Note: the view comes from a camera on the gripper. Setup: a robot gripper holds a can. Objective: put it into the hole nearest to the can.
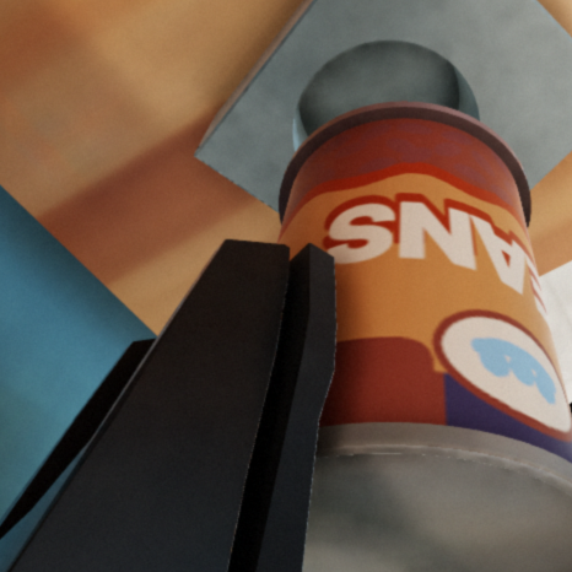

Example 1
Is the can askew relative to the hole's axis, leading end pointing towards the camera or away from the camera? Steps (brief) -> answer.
Leading end at (404, 212)
50 mm back along its center line: (399, 484)
If it were straight, that would be at (455, 434)
The difference has a component of 45.6 px away from the camera
At about 5.99 px/mm, that's 45.6 / 5.99 = 7.6 mm
Its rear end leans asin(7.6 / 50) = 9° that way, so its leading end points towards the camera
So: towards

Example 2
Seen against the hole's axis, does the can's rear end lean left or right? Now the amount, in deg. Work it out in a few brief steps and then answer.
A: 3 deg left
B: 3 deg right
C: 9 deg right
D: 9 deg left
Leading end at (404, 212)
50 mm back along its center line: (399, 484)
If it were straight, that would be at (455, 434)
The difference has a component of 68.4 px left
At about 9.0 px/mm, that's 68.4 / 9.0 = 7.6 mm
Its rear end leans asin(7.6 / 50) = 9° that way, so its leading end points right
So: D
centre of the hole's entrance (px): (387, 136)
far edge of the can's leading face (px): (426, 296)
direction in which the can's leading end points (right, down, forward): [0.03, -0.63, 0.77]
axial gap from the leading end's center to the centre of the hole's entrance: 40.2 mm
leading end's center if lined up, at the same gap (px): (406, 214)
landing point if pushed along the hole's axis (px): (386, 135)
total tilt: 12 deg
